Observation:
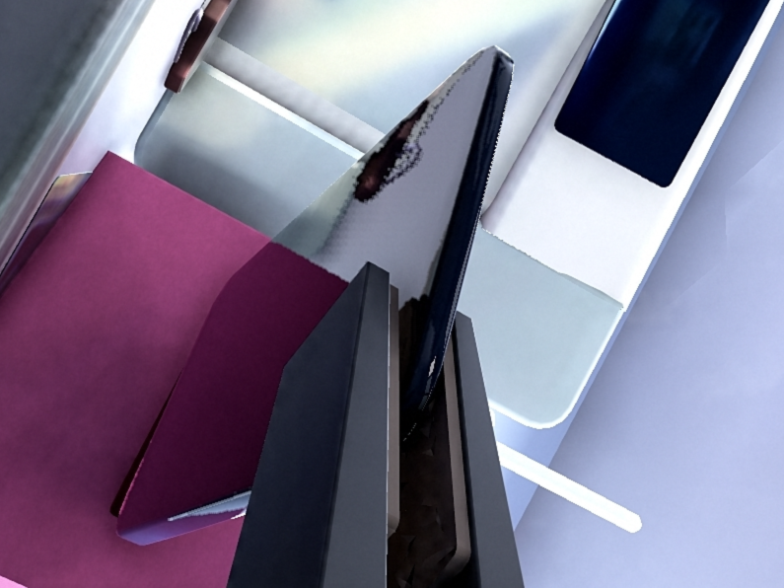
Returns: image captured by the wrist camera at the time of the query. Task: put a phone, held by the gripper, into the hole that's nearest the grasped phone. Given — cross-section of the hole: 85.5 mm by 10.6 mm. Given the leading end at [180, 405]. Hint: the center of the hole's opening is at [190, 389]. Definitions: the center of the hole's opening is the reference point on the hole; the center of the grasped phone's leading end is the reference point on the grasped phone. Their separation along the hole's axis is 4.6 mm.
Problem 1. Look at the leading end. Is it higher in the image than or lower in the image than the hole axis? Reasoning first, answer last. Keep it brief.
Leading end at [180, 405], hole at [190, 389]
Gap along the axis ≈ 4.6 mm
Pushed straight in, it lands at [177, 410]
Its miss has a component of 22.6 px toward the bottom of the picture
Scale that way ≈ 3.13 px/mm
Offset = 22.6 / 3.13 = 7.2 mm
Answer: Lower
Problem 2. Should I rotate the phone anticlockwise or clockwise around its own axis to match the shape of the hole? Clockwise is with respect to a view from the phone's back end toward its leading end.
Clockwise
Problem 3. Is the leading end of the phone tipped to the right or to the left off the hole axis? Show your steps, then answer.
Leading end at [180, 405]
50 mm back along its center line: [238, 364]
If it were straight, that would be at [225, 343]
The difference has a component of 16.1 px to the right
At about 3.85 px/mm, that's 16.1 / 3.85 = 4.2 mm
Its back end leans asin(4.2 / 50) = 5° that way, so its leading end points to the left
Answer: Left
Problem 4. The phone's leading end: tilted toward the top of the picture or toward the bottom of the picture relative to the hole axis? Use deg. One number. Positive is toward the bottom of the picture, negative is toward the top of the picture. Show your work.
Leading end at [180, 405]
50 mm back along its center line: [238, 364]
If it were straight, that would be at [225, 343]
The difference has a component of 17.7 px toward the bottom of the picture
At about 3.64 px/mm, that's 17.7 / 3.64 = 4.9 mm
Its back end leans asin(4.9 / 50) = 6° that way, so its leading end points toward the top of the picture
Answer: -6
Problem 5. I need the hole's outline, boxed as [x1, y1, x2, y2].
[106, 277, 258, 528]
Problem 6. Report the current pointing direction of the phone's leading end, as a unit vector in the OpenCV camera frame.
[-0.50, 0.40, 0.77]
